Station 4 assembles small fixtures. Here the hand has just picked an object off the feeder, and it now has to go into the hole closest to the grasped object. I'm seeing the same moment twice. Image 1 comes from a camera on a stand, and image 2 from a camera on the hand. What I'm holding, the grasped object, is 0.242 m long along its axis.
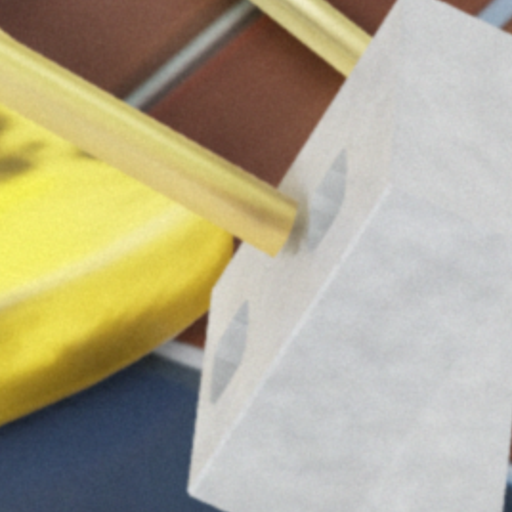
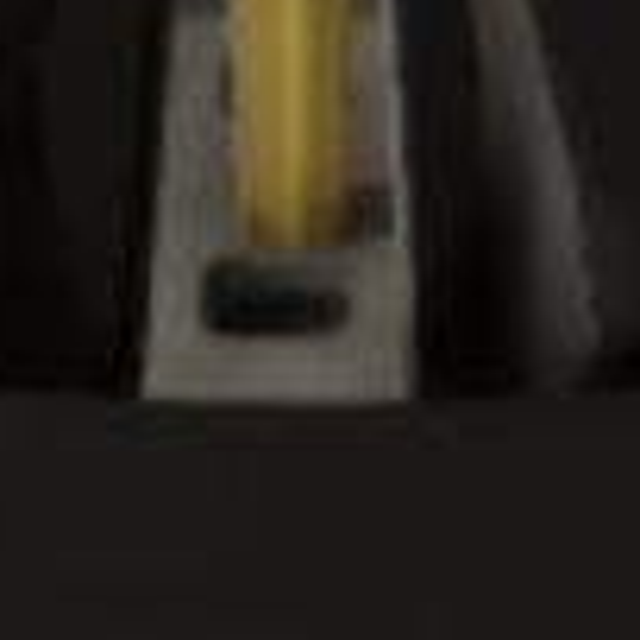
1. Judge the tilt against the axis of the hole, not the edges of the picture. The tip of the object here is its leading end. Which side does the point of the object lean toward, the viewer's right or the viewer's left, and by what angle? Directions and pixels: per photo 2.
The viewer's left, 6°
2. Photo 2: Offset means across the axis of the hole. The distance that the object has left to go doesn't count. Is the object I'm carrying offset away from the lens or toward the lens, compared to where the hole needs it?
It's offset away from the lens.
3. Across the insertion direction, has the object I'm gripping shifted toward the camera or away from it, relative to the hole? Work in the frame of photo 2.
It has shifted away from the camera.
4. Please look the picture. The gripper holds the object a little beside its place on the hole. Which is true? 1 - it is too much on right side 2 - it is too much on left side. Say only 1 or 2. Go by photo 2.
1
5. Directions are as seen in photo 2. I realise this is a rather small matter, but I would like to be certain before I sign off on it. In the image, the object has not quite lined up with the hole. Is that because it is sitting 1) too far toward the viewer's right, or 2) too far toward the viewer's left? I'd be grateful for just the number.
1
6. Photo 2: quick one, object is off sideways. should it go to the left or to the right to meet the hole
to the left
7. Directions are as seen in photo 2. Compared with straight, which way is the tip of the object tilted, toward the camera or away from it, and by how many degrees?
Away from the camera, 3°
